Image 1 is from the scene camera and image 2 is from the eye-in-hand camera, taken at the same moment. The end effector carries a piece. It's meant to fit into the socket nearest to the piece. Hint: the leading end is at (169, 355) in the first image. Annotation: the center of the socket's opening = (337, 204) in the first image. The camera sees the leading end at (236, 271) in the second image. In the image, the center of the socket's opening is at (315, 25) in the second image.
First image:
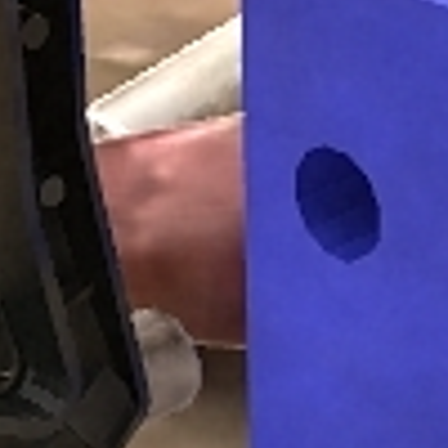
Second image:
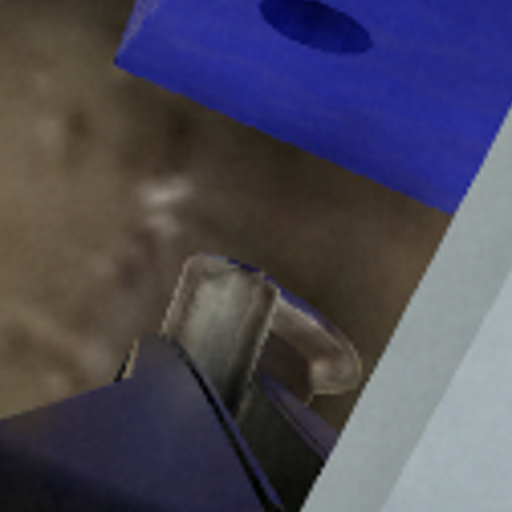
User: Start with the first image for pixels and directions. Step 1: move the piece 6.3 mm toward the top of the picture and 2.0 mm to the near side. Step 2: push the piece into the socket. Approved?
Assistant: Yes. It's already straight, so go ahead.
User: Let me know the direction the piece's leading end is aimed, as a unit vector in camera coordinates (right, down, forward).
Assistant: [0.72, -0.40, 0.57]
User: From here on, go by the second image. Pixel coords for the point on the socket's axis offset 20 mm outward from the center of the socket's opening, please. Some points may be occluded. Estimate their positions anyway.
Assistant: (250, 211)
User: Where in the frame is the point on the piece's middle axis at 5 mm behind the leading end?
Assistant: (219, 317)
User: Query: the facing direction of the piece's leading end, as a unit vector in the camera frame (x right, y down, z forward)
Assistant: [0.32, -0.93, 0.16]
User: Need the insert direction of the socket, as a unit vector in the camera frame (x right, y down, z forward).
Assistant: [0.32, -0.94, 0.15]
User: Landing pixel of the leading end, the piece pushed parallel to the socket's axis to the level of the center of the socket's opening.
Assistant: (313, 51)
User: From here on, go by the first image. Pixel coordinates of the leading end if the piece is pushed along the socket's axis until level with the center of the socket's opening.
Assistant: (352, 269)
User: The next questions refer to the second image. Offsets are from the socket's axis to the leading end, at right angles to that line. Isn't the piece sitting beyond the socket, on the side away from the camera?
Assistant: Yes
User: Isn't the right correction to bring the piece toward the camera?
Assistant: Yes
